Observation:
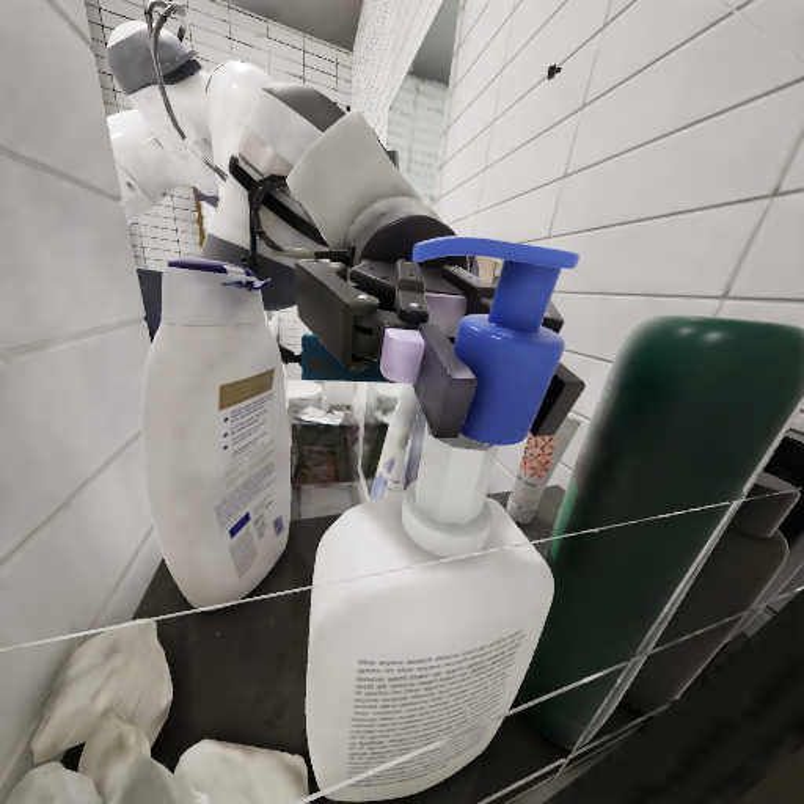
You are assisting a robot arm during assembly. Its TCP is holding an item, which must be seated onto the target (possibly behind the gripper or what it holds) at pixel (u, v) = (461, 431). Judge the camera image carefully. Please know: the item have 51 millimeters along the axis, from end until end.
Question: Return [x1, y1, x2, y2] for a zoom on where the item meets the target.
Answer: [300, 190, 620, 510]
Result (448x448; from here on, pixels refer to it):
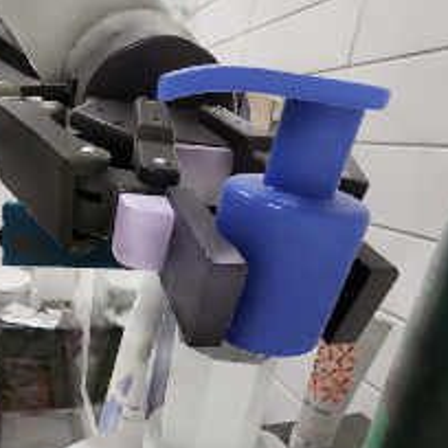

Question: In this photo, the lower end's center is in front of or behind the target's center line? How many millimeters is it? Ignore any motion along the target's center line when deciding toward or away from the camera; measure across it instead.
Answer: 4.9 mm behind

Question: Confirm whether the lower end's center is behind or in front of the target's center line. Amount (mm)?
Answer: 4.9 mm behind

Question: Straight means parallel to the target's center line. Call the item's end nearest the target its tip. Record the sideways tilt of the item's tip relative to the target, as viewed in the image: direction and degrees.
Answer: Left, 4°

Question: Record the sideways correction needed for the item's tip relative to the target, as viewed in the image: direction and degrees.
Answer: Right, 4°

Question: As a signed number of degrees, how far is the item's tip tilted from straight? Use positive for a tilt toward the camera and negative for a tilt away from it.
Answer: -9°

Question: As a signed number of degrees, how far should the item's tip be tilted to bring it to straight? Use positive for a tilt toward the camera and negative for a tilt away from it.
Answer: +9°
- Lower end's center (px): x=255, y=317
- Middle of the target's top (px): x=226, y=337
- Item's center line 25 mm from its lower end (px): x=287, y=220
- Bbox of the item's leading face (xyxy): [194, 286, 319, 358]
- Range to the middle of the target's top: 9.8 cm
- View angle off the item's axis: 61 degrees
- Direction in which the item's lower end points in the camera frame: [-0.13, 0.86, 0.50]
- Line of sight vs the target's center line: 66 degrees
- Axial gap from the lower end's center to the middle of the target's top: 4.8 mm
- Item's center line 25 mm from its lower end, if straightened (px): x=279, y=215
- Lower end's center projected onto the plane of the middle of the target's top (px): x=251, y=335
